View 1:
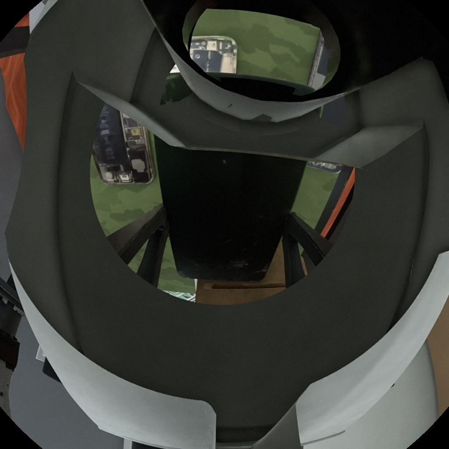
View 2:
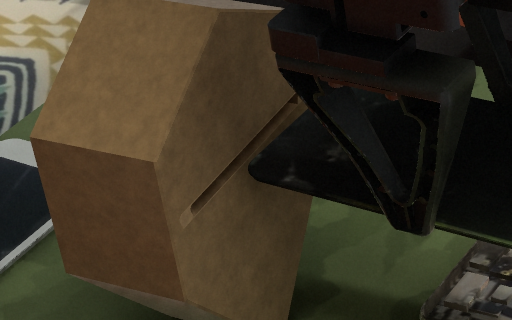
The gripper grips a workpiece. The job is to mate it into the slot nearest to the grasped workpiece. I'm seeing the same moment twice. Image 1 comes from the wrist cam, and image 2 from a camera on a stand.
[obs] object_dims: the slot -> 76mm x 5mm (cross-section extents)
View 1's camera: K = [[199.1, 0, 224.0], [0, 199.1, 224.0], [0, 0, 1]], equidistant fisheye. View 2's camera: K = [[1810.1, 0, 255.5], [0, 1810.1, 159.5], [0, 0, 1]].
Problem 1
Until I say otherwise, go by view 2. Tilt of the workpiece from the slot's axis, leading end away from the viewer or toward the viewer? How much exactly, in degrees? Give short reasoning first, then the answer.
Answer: If it were straight, the workpiece would be seen about 62° from end-on
It's seen about 58° from end-on
Its back end leans 62 - 58 = 4° toward the viewer, so its leading end points away from the viewer
Final answer: Away, 4 deg
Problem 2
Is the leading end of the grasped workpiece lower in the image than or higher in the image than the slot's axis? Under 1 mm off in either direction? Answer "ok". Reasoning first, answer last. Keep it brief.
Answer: Leading end at (296, 121), slot at (246, 152)
Gap along the axis ≈ 2.8 mm
Pushed straight in, it lands at (289, 120)
Its miss has a component of 39.3 px toward the top of the picture
Scale that way ≈ 2.76 px/mm
Offset = 39.3 / 2.76 = 14.2 mm
Final answer: Higher
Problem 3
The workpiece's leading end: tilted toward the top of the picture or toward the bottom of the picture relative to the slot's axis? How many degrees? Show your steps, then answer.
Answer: Leading end at (296, 121)
50 mm back along its center line: (412, 149)
If it were straight, that would be at (418, 143)
The difference has a component of 7.0 px toward the bottom of the picture
At about 2.83 px/mm, that's 7.0 / 2.83 = 2.5 mm
Its back end leans asin(2.5 / 50) = 3° that way, so its leading end points toward the top of the picture
Final answer: Up, 3 deg
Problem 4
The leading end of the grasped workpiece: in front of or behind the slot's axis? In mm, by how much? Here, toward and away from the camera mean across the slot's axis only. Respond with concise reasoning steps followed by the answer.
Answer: View 2: leading end at (296, 121), slot at (246, 152)
View 1: leading end at (220, 279), slot at (255, 286)
Let g be the gap along the axis, d the offset away from view 2's camera, and s the offset downward in view 2
s ≈ -14.2 mm
In view 2 it looks 15.7 mm out along the axis: 0.87 g + 0.5 d + 0.01 s = 15.7
In view 1 it looks -30.3 mm across the axis (right is positive): -0.92 d + 0.38 s = -30.3
Solving: g = 2.7 mm, d = 27.1 mm
Final answer: Behind, 27.1 mm
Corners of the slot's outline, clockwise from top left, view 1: (211, 283), (296, 281), (297, 286), (211, 288)
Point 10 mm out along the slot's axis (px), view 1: (256, 280)
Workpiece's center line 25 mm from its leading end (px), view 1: (222, 263)
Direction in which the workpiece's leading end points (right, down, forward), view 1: [-0.06, 0.71, 0.70]
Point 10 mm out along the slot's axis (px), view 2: (270, 157)
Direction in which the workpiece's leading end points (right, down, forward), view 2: [-0.81, -0.21, 0.55]
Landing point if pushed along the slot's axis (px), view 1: (220, 281)
